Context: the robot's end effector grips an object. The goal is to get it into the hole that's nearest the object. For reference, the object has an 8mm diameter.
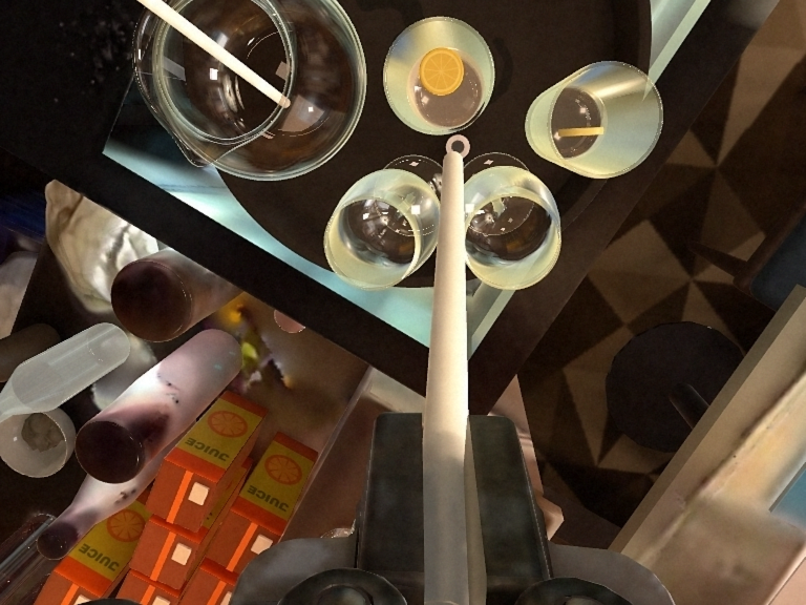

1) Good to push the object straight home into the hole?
No. Swing the object's rear end 14° toward the top of the picture, pivoting on its leading end. Shift the object 1.5 mm toward the top of the picture. Then guide it straight in.
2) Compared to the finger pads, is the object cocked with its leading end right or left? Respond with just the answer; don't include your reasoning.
right
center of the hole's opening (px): (457, 147)
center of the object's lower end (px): (453, 161)
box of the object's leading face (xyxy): [443, 151, 462, 170]
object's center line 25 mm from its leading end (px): (452, 180)
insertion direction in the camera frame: [0.09, -0.26, 0.96]
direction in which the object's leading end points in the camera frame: [0.08, -0.49, 0.87]
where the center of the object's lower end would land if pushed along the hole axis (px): (456, 149)
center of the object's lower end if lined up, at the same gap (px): (454, 157)
